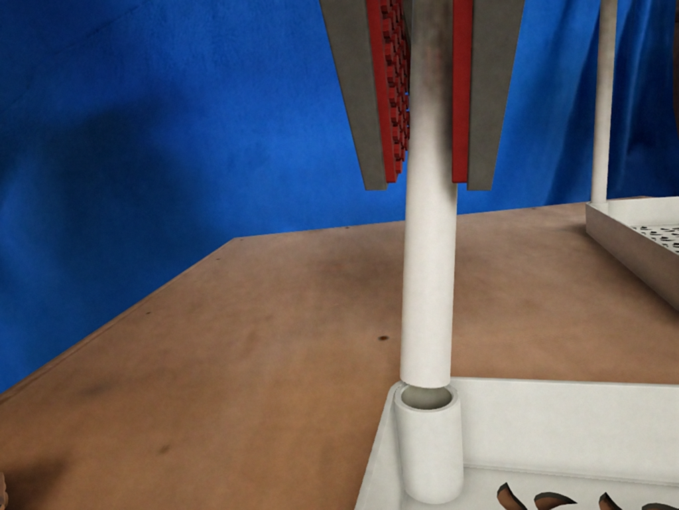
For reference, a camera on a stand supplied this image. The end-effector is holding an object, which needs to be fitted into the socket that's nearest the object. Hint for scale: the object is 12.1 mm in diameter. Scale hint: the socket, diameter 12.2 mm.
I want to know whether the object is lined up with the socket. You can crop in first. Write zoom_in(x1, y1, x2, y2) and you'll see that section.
zoom_in(340, 210, 580, 450)
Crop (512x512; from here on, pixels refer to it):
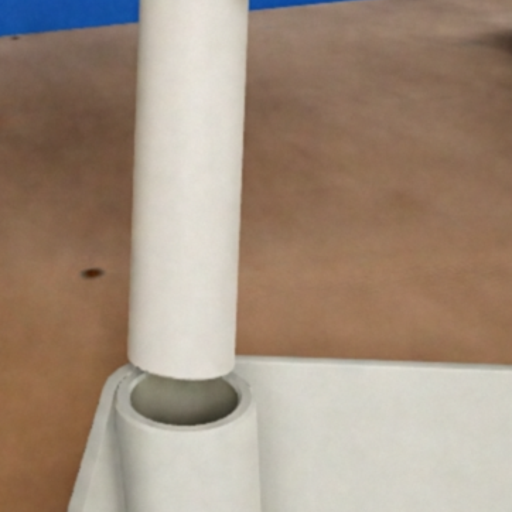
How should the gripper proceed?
Swing the object's top 6 degrees to the left and 11 degrees nearer to the camera, pivoting on its lower end. Shift the object 0.5 mm nearer to the camera. Then guide it straight in.
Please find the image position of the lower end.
x=180, y=362
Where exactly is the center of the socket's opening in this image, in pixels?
x=183, y=394
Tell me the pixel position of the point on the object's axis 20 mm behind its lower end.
x=186, y=191
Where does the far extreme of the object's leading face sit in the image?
x=178, y=345
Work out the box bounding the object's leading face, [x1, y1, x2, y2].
[127, 345, 234, 380]
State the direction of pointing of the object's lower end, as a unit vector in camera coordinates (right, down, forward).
[-0.03, 1.00, 0.04]
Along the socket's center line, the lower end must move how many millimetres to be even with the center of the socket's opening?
3.8 mm
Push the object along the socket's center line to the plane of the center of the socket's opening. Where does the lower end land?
x=182, y=391
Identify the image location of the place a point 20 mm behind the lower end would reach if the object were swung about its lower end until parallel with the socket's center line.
x=168, y=198
